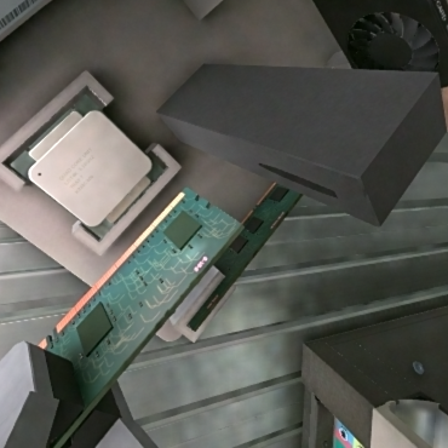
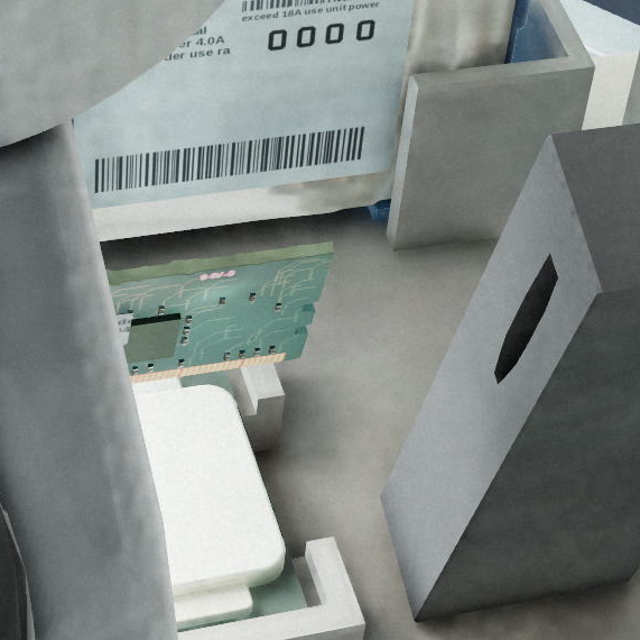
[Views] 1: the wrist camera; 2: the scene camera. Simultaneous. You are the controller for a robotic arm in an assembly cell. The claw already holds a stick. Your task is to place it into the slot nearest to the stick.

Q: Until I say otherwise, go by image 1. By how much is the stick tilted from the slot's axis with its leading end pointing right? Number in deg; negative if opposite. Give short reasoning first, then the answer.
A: Leading end at (211, 204)
50 mm back along its center line: (92, 339)
If it were straight, that would be at (93, 341)
The difference has a component of 2.1 px left
At about 3.66 px/mm, that's 2.1 / 3.66 = 0.6 mm
Its back end leans asin(0.6 / 50) = 1° that way, so its leading end points right
Final answer: 1
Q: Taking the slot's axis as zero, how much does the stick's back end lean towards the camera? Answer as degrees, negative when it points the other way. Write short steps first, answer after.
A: If it were straight, the stick would be seen about 83° from end-on
It's seen about 83° from end-on
Its back end leans 83 - 83 = 0°
Final answer: 0
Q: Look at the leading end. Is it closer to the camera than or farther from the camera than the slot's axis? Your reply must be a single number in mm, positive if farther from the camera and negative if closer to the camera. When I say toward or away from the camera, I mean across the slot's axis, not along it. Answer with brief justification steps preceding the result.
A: Image 1: leading end at (211, 204), slot at (293, 178)
Image 2: leading end at (316, 302), slot at (523, 325)
Let g be the gap along the axis, d the offset away from image 1's camera, and s the offset to the right in image 1
s ≈ -14.1 mm
In image 1 it looks 21.5 mm out along the axis: 0.94 g + 0.34 d + 0.02 s = 21.5
In image 2 it looks -7.1 mm across the axis (down is positive): 0.94 d + 0.34 s = -7.1
Solving: g = 24.1 mm, d = -2.5 mm
Final answer: -2.5
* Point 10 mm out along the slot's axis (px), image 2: (452, 336)
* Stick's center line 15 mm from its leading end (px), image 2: (205, 318)
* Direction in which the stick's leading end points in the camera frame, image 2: [0.94, -0.14, 0.31]
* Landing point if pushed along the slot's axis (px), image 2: (486, 278)
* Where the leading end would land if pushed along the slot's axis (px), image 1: (260, 148)
